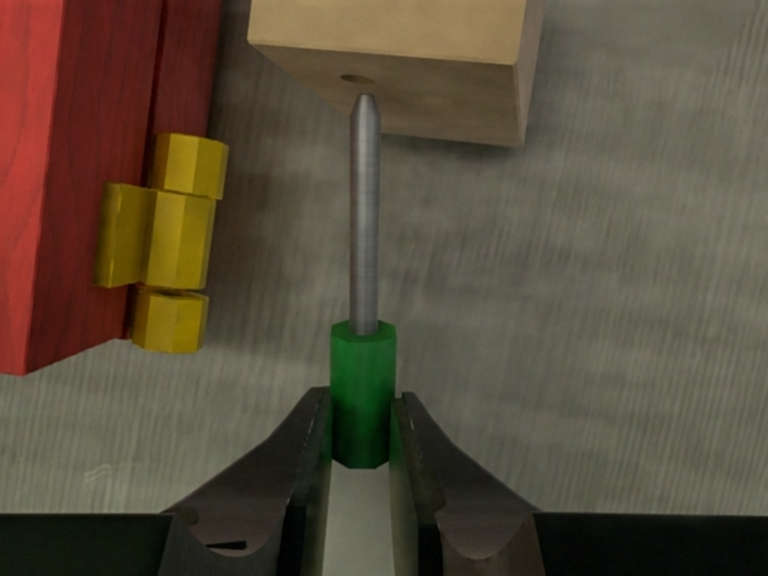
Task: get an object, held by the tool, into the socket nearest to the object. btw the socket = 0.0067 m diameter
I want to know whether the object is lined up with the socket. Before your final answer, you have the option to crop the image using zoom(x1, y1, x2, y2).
zoom(220, 30, 460, 270)
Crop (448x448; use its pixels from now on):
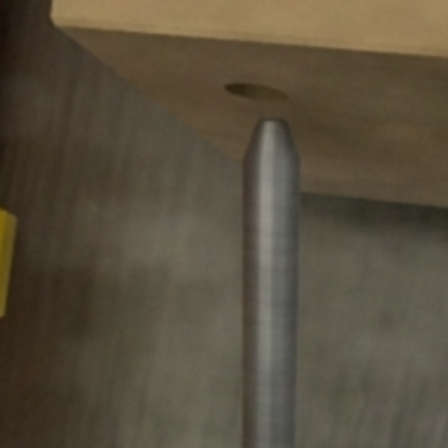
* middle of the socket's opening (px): (256, 92)
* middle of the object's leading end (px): (272, 118)
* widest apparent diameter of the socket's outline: 66 px
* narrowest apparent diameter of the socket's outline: 15 px
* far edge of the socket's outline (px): (255, 99)
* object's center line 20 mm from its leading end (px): (270, 313)
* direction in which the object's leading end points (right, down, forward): [0.02, -0.95, -0.31]
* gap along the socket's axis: 2 mm
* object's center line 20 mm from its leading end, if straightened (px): (245, 314)
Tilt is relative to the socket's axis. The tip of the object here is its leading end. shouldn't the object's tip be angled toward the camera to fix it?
no
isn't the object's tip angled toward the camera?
yes
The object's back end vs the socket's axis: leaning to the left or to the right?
right
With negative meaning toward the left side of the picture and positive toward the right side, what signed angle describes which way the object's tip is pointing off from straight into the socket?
-8°
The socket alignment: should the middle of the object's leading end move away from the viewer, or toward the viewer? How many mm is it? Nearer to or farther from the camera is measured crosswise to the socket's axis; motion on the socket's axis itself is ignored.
away, 1 mm
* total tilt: 15°
